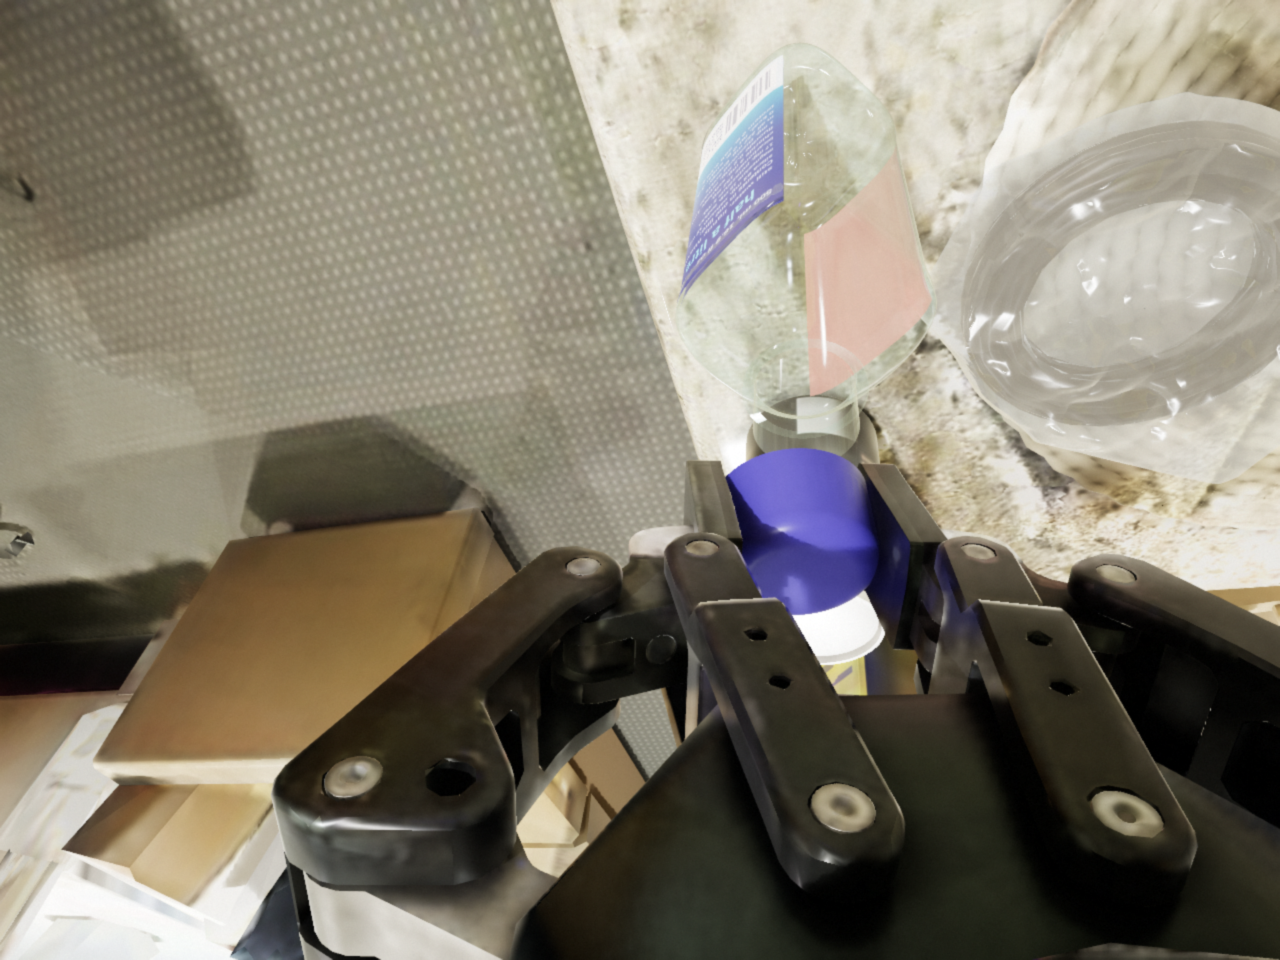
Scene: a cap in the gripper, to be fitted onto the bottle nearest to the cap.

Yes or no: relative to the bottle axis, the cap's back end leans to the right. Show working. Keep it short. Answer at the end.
Leading end at (789, 500)
20 mm back along its center line: (801, 580)
If it were straight, that would be at (790, 577)
The difference has a component of 11.8 px to the right
At about 5.39 px/mm, that's 11.8 / 5.39 = 2.2 mm
Its back end leans asin(2.2 / 20) = 6° that way, so its leading end points to the left
So: yes

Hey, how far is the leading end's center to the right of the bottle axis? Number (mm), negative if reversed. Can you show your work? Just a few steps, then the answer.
Leading end at (789, 500), bottle at (805, 428)
Gap along the axis ≈ 33.5 mm
Pushed straight on, it lands at (788, 396)
Its miss has a component of 16.7 px to the left
Scale that way ≈ 4.27 px/mm
Offset = 16.7 / 4.27 = 3.9 mm
So: -3.9

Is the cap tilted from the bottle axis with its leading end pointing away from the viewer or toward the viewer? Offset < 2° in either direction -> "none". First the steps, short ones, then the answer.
If it were straight, the cap would be seen about 47° from end-on
It's seen about 50° from end-on
Its back end leans 50 - 47 = 3° away from the viewer, so its leading end points toward the viewer
So: toward

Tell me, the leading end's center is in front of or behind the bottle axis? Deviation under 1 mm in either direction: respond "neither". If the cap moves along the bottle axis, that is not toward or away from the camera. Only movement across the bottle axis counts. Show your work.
Leading end at (789, 500), bottle at (805, 428)
Gap along the axis ≈ 33.5 mm
Pushed straight on, it lands at (788, 396)
Its miss has a component of 33.3 px toward the viewer
Scale that way ≈ 3.19 px/mm
Offset = 33.3 / 3.19 = 10.4 mm
So: in front

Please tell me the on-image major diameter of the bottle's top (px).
108

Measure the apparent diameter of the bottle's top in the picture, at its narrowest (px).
79

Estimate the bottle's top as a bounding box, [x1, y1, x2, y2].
[752, 387, 860, 466]

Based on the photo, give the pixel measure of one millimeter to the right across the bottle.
4.2

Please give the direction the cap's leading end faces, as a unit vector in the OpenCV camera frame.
[0.00, -0.74, 0.67]

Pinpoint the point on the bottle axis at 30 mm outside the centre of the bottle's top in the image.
(808, 521)

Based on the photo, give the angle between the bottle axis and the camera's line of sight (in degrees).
42
